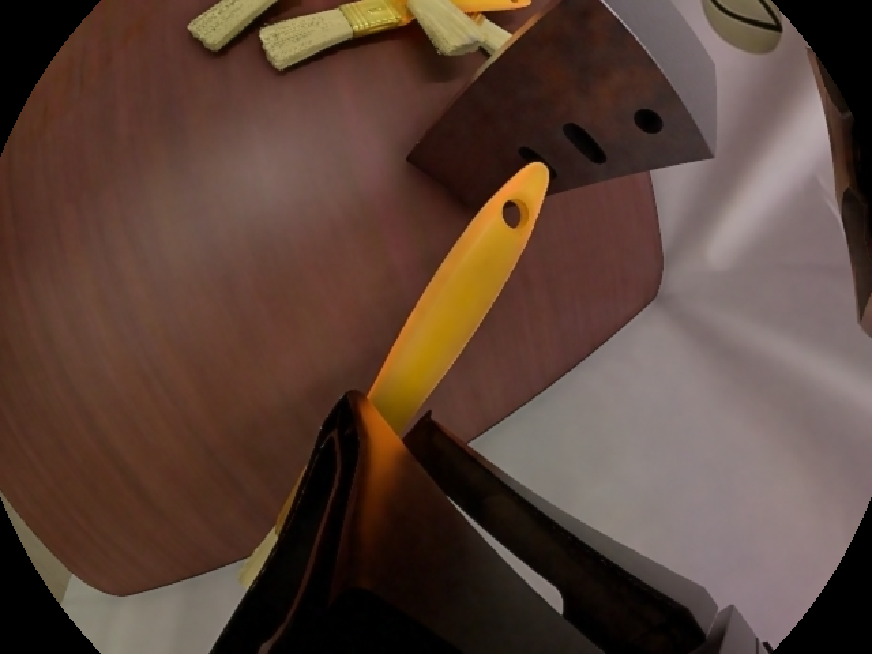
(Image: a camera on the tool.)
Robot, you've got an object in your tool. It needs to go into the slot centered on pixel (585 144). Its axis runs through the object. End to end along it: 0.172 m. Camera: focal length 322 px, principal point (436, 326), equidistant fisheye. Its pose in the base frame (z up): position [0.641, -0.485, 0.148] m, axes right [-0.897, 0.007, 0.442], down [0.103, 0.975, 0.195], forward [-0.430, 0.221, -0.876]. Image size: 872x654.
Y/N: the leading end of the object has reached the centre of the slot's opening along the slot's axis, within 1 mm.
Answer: No

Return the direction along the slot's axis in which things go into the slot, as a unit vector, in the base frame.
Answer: [-0.55, -0.83, 0.00]

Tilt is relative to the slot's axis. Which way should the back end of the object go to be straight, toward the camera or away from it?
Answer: Toward the camera, by 6°.

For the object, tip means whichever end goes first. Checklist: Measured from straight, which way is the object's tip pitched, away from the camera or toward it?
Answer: The tip is pitched 6° toward the camera.

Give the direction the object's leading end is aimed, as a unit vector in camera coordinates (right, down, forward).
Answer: [0.53, -0.84, -0.05]

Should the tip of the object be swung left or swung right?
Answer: It should be swung left.

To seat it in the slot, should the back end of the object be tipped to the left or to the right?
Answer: right

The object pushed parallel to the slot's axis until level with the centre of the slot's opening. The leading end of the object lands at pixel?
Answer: (561, 129)

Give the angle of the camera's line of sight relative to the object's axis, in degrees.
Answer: 59

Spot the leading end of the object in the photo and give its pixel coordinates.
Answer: (542, 165)

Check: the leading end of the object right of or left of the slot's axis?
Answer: Left

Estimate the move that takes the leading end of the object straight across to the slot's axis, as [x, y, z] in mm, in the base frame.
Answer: [-6.0, 3.9, 3.7]

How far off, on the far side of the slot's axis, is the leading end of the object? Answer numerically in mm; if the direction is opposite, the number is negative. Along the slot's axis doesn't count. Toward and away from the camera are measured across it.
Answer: -1

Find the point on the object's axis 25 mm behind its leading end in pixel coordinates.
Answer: (496, 238)

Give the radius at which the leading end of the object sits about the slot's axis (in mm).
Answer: 8
